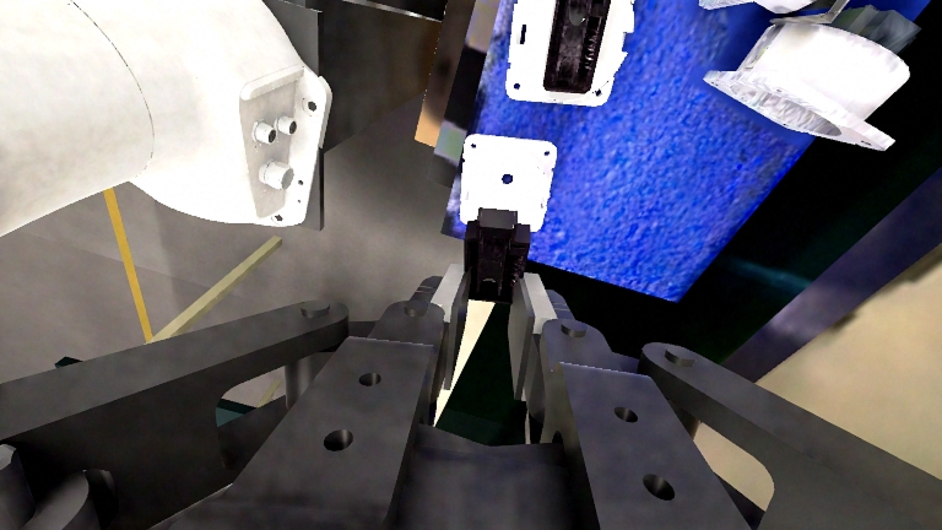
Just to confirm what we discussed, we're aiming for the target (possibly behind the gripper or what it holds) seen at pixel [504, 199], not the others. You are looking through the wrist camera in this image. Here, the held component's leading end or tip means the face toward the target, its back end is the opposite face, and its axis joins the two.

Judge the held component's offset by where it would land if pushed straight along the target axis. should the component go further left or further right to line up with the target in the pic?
further right

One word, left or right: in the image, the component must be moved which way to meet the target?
right

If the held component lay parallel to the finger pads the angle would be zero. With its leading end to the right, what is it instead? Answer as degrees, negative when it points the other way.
0.2

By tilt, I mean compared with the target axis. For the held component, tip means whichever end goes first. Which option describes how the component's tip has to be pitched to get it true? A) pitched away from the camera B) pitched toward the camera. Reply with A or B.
A

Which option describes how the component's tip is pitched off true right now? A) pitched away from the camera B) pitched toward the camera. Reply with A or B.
B

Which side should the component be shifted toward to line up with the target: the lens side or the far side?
the far side

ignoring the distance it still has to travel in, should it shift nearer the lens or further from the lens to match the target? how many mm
further from the lens, 8.7 mm
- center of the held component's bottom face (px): (495, 251)
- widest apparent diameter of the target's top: 89 px
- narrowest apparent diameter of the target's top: 83 px
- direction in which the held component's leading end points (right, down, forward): [0.12, -0.76, 0.64]
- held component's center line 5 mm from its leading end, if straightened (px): (495, 260)
